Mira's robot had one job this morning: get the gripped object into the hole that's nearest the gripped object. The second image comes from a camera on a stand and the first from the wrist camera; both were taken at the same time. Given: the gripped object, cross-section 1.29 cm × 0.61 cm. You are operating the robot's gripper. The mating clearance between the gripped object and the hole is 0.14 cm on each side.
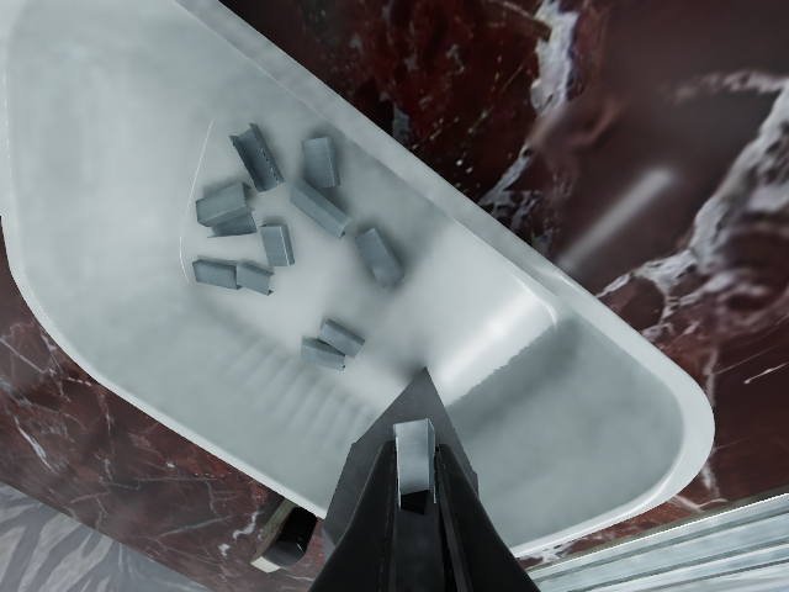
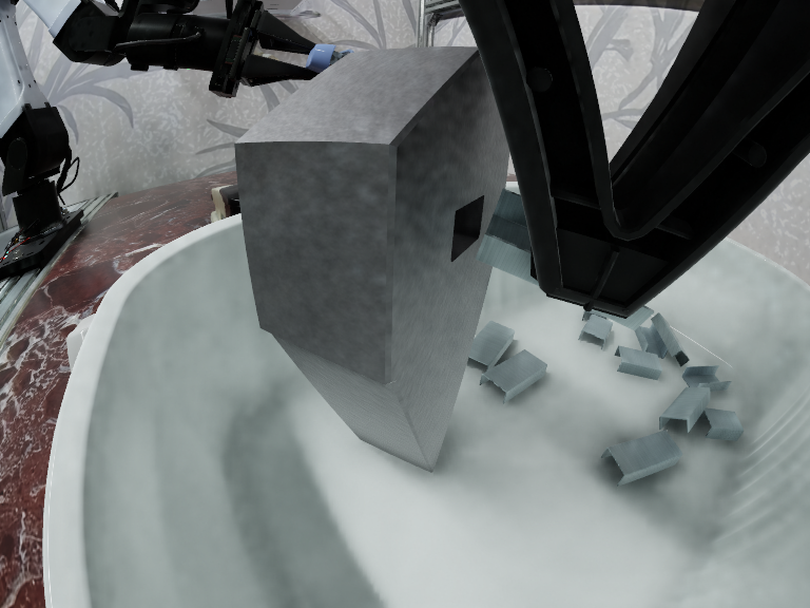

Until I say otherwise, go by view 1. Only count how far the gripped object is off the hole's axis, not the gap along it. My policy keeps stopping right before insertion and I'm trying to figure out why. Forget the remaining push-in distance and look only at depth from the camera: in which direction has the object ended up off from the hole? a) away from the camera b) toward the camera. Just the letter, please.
b
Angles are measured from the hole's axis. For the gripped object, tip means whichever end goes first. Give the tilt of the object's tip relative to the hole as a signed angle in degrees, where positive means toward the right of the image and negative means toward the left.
+10°
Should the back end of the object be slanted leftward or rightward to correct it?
It should be slanted rightward.
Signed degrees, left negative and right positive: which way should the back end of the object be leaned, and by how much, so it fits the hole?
+10°
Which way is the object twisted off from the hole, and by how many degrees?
Counterclockwise, 22°
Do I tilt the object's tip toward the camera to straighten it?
No.
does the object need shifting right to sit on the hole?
no
